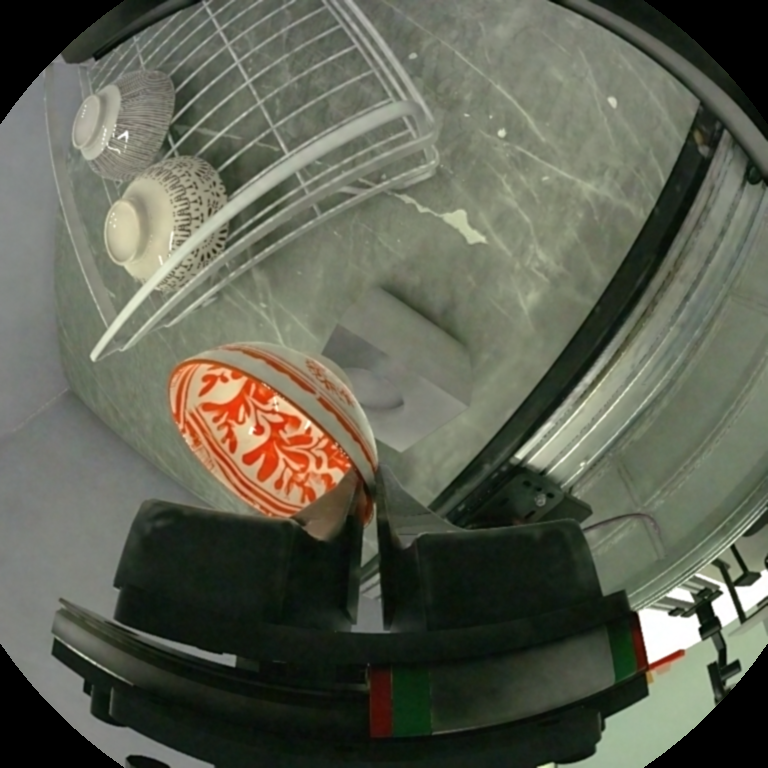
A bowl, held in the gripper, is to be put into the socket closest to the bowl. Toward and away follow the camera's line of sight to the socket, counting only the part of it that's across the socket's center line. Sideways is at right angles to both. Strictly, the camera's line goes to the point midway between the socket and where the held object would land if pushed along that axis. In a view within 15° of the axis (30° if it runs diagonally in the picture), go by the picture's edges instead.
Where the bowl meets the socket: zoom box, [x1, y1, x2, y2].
[180, 220, 540, 580]
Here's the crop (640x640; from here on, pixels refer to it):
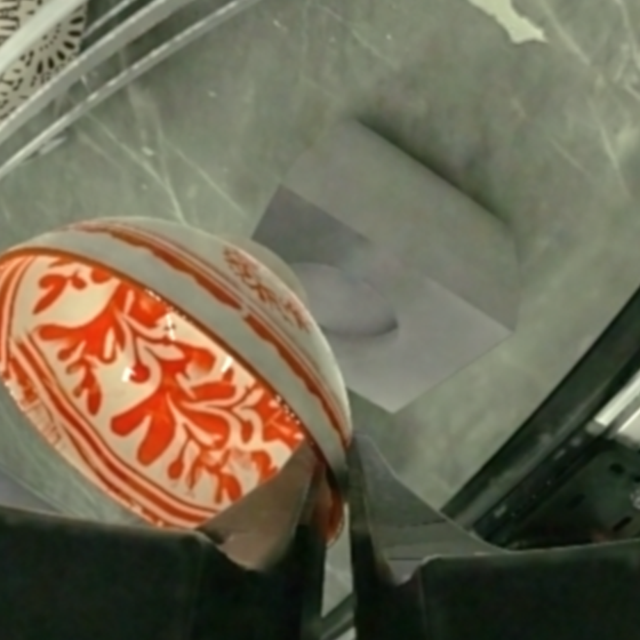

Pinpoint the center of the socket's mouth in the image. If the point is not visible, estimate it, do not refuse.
(329, 315)

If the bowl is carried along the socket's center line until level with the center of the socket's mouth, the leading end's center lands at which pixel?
(270, 254)

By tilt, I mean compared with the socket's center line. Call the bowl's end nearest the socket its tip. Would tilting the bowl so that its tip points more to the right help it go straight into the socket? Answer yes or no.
no

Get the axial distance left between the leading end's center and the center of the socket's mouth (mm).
20.0

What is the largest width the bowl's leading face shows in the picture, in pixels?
143

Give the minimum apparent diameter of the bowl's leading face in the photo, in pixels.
96

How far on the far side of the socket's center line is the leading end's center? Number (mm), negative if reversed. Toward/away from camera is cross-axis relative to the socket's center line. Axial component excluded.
-15.1

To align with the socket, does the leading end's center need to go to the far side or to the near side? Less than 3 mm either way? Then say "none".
Far side

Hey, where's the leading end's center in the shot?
(245, 295)

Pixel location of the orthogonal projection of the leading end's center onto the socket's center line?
(309, 357)

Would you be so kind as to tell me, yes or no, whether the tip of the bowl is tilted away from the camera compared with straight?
Yes
